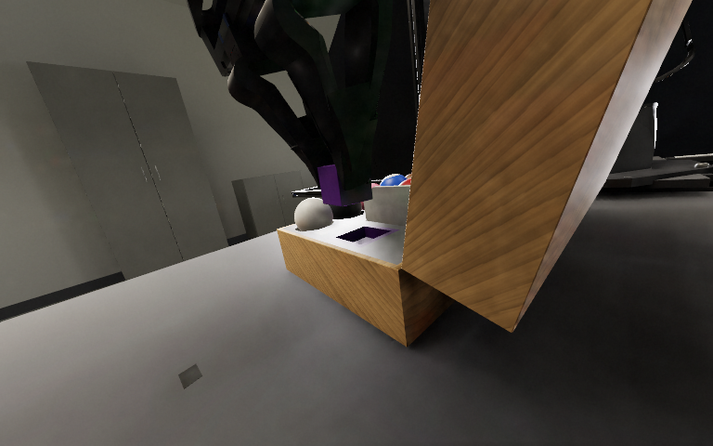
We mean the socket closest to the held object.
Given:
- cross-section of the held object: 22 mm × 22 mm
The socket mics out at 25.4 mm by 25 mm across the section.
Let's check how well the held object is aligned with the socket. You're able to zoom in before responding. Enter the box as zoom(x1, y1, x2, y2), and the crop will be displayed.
zoom(270, 160, 420, 310)
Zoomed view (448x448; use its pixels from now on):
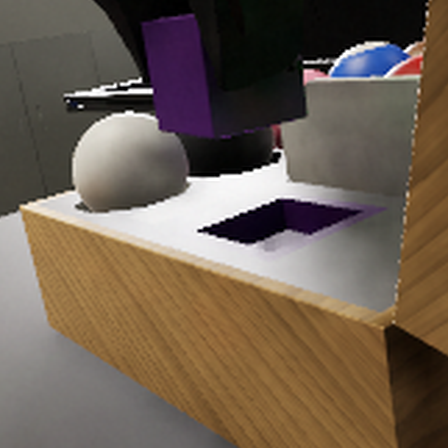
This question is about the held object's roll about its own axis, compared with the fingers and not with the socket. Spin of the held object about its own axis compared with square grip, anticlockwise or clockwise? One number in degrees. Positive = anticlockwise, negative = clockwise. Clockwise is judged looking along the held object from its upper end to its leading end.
-2
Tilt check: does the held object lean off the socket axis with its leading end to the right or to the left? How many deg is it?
Left, 2°
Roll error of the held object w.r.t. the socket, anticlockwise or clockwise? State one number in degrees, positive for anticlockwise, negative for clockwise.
-3
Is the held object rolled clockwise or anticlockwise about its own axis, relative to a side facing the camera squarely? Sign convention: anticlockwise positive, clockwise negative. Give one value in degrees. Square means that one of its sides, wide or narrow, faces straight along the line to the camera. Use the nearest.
32
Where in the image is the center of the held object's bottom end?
[232, 124]
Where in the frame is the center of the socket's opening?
[277, 221]
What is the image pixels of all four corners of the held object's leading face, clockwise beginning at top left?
[157, 131], [246, 112], [310, 117], [214, 140]
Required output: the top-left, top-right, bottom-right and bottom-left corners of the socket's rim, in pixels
[193, 230], [282, 197], [364, 211], [270, 252]
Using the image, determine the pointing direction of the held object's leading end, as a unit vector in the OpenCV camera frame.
[0.12, 0.96, 0.25]
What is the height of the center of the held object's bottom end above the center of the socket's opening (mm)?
21.2 mm
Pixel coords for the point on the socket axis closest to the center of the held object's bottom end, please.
[261, 120]
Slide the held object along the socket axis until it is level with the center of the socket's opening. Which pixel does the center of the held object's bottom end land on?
[248, 224]
